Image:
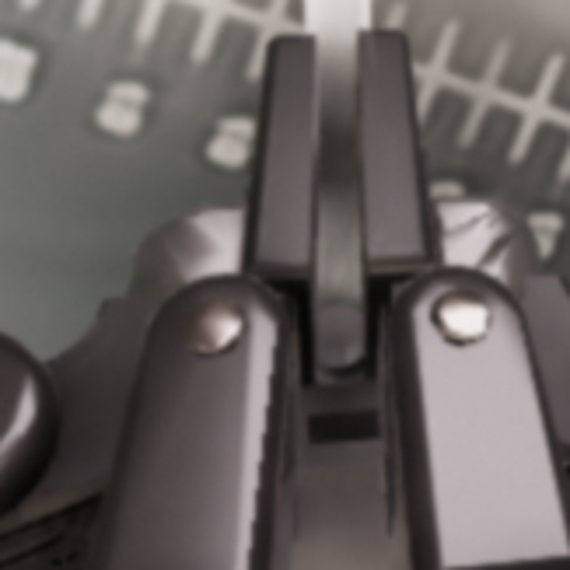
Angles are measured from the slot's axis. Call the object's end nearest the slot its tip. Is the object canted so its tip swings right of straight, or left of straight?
Left
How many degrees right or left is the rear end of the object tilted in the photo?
4° right.
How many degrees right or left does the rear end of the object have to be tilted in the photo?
4° left.
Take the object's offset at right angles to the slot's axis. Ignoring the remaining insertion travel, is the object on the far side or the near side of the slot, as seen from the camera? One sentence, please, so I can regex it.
It is on the far side.
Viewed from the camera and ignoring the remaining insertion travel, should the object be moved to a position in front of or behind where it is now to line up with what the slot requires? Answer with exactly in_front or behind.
in_front
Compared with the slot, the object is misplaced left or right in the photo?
Left
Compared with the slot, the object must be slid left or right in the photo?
Right
